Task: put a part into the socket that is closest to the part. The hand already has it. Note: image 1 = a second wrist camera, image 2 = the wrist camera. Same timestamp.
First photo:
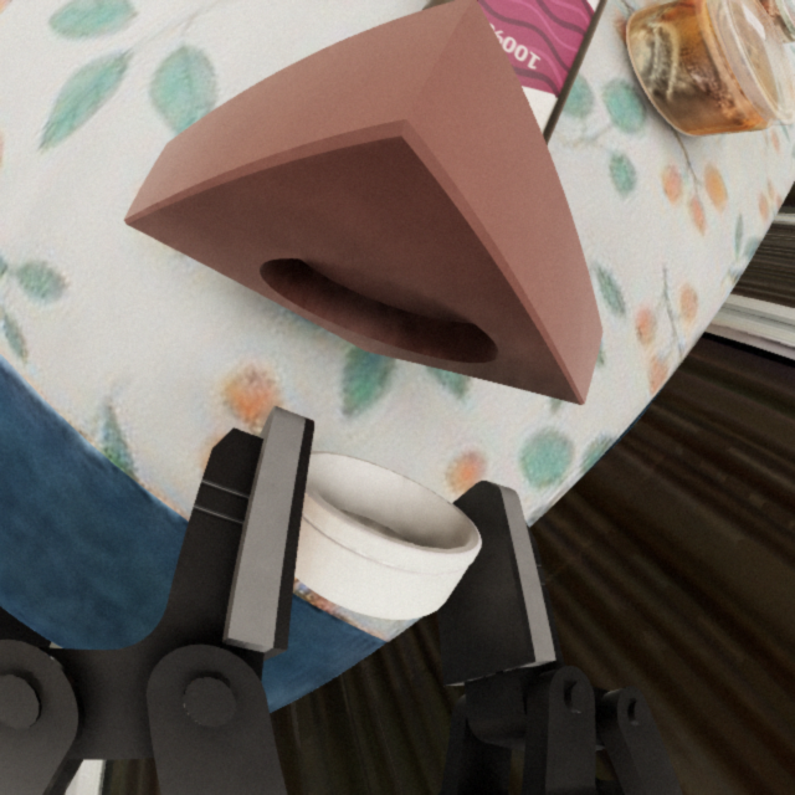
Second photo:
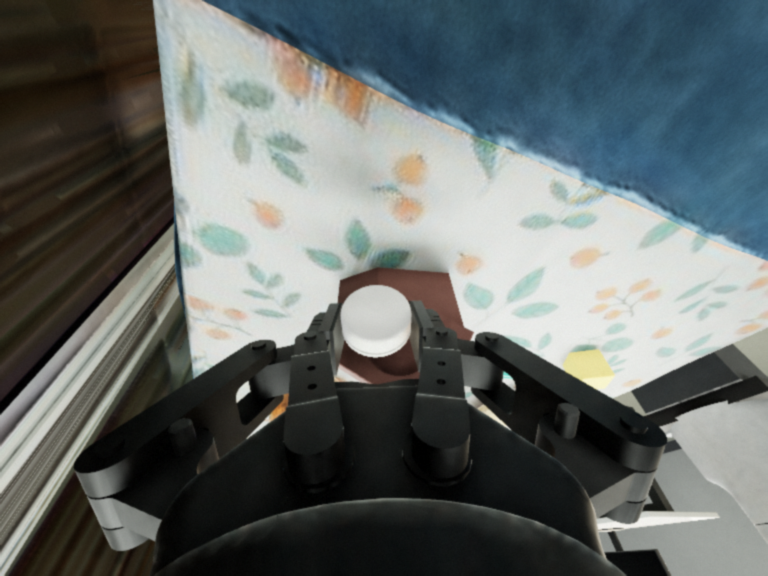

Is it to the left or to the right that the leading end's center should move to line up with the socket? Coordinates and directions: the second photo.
Right
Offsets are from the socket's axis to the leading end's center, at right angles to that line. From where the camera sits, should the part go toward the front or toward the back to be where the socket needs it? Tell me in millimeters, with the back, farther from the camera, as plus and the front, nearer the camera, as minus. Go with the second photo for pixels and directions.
+1 mm
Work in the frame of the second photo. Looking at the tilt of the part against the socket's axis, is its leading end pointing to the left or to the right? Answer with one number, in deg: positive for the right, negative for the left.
0
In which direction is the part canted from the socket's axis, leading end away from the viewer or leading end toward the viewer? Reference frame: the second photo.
Toward
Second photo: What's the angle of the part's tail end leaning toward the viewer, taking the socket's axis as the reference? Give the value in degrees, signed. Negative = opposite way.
-9
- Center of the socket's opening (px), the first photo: (376, 317)
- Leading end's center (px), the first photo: (388, 496)
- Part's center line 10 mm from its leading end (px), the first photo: (367, 541)
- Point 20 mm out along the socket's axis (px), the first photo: (336, 427)
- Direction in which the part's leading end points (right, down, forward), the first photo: [0.40, -0.91, -0.09]
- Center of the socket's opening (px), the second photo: (398, 341)
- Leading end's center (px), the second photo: (376, 325)
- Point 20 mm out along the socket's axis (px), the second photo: (399, 329)
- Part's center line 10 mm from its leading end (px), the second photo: (376, 315)
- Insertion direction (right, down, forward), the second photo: [0.02, 0.50, 0.87]
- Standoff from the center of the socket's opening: 29 mm
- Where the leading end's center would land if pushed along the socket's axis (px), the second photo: (378, 343)
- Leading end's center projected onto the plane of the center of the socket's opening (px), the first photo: (441, 345)
